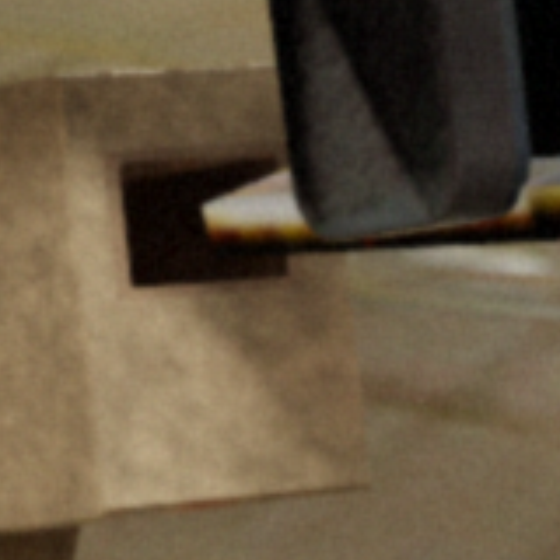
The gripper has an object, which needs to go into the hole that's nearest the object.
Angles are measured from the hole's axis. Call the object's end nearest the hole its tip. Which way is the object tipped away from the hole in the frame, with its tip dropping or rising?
rising
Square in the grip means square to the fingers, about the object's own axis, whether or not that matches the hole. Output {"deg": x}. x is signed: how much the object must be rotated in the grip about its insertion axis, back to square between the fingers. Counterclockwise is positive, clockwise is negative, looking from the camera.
{"deg": -12}
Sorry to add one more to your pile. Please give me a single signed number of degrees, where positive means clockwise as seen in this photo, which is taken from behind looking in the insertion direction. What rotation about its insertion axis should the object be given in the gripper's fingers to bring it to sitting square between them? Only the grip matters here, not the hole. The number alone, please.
12
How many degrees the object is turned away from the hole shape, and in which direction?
16° counterclockwise
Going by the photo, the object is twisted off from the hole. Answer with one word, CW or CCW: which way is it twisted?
CCW
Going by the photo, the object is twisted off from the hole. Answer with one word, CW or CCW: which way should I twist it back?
CW
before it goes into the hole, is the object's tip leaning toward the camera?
no
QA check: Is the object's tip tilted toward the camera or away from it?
The tip is tilted 2° away from the camera.
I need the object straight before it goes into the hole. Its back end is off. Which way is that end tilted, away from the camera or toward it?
Toward the camera.
